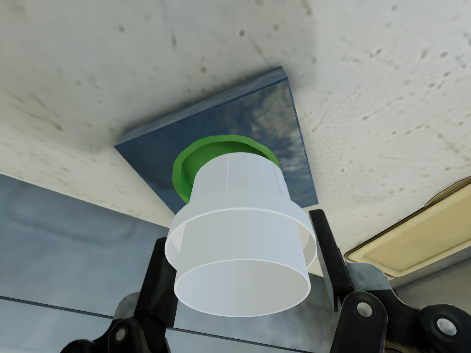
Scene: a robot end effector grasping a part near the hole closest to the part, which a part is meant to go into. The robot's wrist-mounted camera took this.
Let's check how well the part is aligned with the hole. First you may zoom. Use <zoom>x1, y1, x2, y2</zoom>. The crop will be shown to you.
<zoom>120, 70, 390, 340</zoom>
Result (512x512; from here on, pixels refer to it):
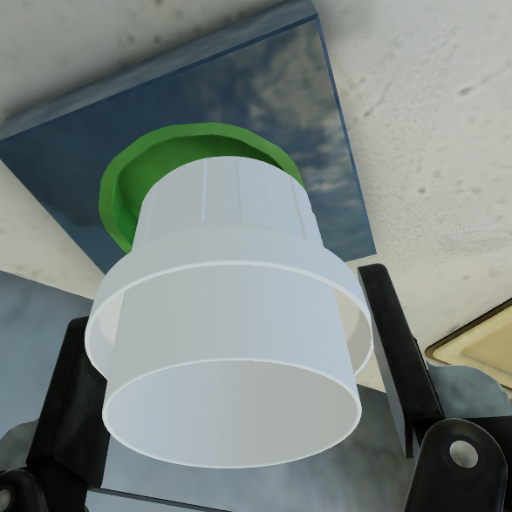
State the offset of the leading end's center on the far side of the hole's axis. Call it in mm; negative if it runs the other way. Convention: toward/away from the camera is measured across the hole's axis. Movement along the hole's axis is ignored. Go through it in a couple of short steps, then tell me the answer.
Leading end at [226, 224], hole at [203, 212]
Gap along the axis ≈ 3.1 mm
Pushed straight in, it lands at [226, 217]
Its miss has a component of 6.4 px away from the camera
Scale that way ≈ 2.15 px/mm
Offset = 6.4 / 2.15 = 3.0 mm
Answer: 3.0
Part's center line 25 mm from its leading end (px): [227, 283]
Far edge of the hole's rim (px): [205, 271]
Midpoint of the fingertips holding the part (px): [227, 287]
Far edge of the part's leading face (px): [226, 279]
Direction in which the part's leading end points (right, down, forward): [-0.01, -0.66, 0.75]
